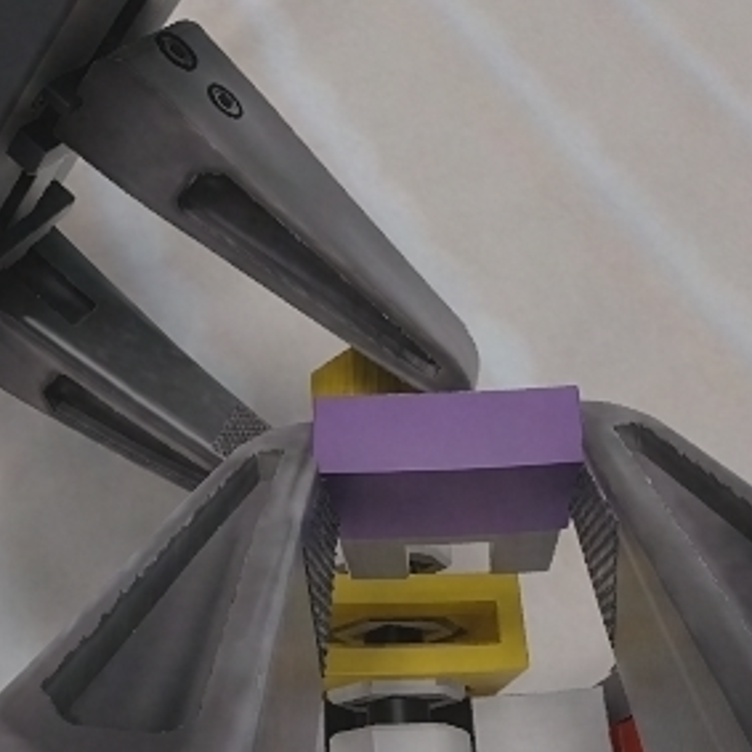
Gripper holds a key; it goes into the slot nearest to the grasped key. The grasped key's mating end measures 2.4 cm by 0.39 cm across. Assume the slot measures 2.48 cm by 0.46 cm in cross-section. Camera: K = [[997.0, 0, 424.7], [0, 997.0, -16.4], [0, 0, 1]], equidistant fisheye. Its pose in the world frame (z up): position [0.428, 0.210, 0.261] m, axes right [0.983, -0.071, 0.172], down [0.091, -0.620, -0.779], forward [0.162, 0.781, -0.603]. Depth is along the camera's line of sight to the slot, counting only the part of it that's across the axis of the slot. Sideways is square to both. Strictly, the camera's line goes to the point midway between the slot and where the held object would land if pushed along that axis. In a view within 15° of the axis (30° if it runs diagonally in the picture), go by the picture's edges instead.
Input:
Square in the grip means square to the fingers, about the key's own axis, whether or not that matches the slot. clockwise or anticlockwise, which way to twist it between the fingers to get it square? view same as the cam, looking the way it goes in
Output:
anticlockwise
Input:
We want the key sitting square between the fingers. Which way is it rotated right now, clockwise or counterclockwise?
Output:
Right now it's rotated clockwise, by 2°.
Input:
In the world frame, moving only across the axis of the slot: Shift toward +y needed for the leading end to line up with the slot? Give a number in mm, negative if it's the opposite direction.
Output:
-3.0
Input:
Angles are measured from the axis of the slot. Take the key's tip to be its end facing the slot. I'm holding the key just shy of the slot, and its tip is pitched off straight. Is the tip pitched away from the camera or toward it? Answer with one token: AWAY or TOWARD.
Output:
AWAY
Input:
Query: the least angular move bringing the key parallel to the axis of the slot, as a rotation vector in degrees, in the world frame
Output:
[0, 11, 0]
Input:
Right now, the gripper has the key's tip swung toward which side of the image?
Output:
Right
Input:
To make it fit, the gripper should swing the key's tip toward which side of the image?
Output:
Left
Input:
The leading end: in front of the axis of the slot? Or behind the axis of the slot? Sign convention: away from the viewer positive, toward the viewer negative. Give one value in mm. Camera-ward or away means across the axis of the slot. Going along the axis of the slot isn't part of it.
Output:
4.0
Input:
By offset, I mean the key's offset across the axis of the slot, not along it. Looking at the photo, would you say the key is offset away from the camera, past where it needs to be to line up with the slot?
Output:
Yes
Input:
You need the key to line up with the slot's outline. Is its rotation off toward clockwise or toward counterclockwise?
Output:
It's off toward clockwise.
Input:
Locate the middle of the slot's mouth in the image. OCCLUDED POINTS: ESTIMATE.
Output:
[409, 625]
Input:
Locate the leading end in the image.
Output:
[449, 570]
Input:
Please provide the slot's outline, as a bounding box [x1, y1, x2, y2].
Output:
[317, 601, 501, 646]
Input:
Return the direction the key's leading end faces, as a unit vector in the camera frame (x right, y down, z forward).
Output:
[0.02, 0.78, 0.63]
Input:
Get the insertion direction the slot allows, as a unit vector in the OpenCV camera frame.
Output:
[-0.17, 0.78, 0.60]
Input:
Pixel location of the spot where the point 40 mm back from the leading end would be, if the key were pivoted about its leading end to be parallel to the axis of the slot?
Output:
[533, 434]
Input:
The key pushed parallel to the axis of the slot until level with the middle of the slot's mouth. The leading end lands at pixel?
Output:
[427, 604]
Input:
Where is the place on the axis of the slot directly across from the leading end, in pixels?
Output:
[430, 593]
